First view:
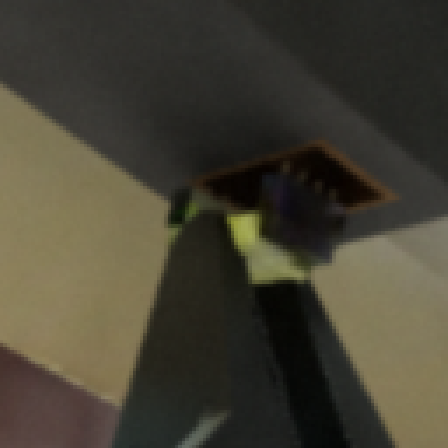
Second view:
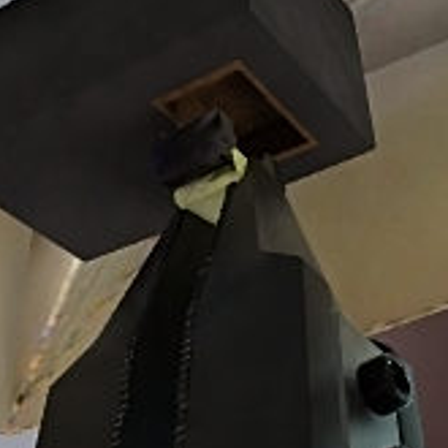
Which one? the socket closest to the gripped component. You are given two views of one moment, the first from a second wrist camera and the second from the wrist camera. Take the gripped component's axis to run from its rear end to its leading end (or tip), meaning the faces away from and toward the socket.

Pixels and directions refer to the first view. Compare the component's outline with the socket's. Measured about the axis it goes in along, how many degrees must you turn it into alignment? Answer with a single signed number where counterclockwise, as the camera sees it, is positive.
+3 degrees
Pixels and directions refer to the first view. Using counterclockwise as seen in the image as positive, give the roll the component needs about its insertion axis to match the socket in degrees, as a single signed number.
3
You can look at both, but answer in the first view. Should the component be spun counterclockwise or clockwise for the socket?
Counterclockwise
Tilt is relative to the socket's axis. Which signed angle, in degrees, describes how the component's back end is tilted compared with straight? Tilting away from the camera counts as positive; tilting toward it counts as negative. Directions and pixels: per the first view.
+8°
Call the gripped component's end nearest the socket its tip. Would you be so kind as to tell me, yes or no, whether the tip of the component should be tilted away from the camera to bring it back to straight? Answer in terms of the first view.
Yes
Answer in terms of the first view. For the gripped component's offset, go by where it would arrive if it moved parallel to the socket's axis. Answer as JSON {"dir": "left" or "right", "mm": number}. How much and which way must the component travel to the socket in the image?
{"dir": "right", "mm": 3}
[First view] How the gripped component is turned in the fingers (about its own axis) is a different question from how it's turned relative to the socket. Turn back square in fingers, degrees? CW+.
-5°
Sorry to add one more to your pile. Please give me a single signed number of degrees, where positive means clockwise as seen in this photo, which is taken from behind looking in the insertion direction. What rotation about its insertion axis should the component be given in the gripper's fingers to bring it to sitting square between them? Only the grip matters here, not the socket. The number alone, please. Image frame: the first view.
-5
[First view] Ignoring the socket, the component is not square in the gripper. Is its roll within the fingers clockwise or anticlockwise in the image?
Clockwise
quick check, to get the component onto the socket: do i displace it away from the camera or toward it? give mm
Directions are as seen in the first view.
away from the camera, 2 mm
